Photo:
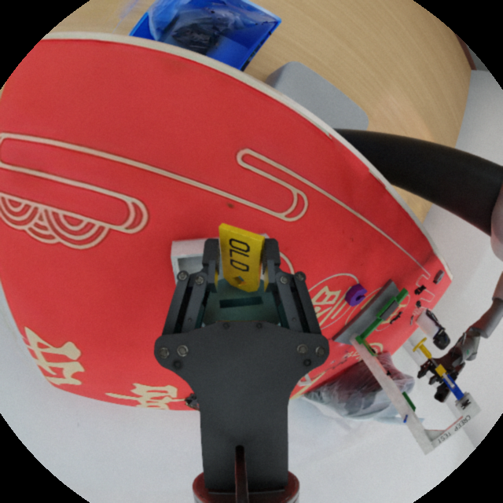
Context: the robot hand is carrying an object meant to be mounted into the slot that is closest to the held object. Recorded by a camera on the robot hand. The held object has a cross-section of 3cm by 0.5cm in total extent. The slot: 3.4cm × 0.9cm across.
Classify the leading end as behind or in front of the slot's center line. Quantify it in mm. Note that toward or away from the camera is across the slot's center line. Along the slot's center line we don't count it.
13.9 mm behind
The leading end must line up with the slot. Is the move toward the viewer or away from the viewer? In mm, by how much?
13.9 mm toward
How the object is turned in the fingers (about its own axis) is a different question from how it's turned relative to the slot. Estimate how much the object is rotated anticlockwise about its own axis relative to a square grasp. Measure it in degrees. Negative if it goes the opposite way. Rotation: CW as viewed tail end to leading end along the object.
-27
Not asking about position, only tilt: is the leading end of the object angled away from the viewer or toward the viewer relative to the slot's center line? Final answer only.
Away
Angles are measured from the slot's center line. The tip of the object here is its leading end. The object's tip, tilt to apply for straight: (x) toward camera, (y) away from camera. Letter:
x
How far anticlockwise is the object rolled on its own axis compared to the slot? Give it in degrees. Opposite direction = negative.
-35
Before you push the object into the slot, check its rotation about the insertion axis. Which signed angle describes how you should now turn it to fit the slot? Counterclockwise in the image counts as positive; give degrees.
+35°
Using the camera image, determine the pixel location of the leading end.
x=241, y=286
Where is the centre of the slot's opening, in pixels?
x=241, y=302
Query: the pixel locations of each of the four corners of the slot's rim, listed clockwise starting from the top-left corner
x=219, y=300, x=261, y=296, x=263, y=303, x=220, y=308
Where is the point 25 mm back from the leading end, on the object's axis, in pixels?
x=241, y=267
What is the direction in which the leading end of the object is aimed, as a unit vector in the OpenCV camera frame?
[-0.04, 0.70, 0.71]
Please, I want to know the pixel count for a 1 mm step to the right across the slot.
1.3
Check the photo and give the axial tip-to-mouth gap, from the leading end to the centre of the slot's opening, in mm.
4.3
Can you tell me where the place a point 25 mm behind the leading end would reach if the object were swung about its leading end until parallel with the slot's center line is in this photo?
x=241, y=261
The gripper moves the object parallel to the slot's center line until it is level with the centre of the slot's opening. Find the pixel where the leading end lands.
x=241, y=290
